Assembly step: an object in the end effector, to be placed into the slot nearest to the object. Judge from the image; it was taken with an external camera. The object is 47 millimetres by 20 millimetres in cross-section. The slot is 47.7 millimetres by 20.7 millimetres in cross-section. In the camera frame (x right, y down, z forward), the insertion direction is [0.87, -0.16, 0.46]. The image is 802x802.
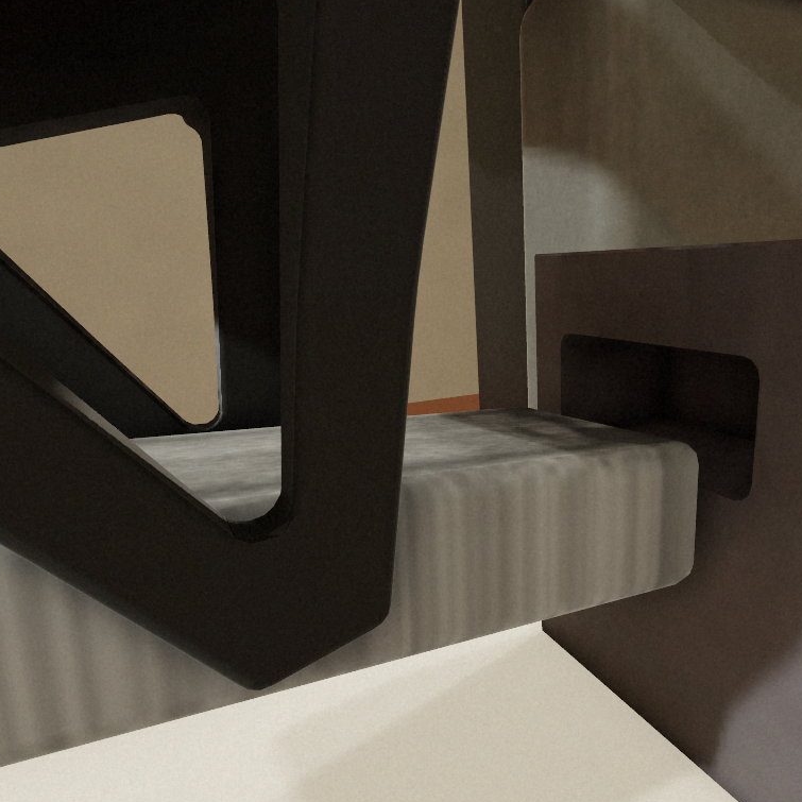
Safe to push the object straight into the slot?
No. Tilt the object's tail end 3 deg down in the image, pivoting on its leading end. Roll it 3 deg clockwise, as seen from its tail end. Shift the object 11 mm up in the image and 4 mm toward the camera. Then guide it straight in.

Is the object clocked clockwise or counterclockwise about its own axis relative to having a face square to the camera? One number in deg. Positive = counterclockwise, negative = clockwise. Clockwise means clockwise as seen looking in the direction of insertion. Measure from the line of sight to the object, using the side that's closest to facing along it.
-17

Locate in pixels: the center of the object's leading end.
(601, 479)

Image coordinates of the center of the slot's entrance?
(639, 405)

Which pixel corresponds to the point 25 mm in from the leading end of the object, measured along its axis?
(464, 500)

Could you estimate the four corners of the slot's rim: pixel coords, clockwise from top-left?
(560, 332), (761, 358), (750, 506), (561, 435)

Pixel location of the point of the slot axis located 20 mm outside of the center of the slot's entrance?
(537, 422)

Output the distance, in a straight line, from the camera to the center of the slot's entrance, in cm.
11.0 cm

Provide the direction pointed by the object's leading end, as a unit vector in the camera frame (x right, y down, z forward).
[0.87, -0.10, 0.48]

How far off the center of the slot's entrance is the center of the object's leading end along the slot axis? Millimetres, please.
8 mm

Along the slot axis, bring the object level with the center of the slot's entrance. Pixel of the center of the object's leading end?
(638, 470)
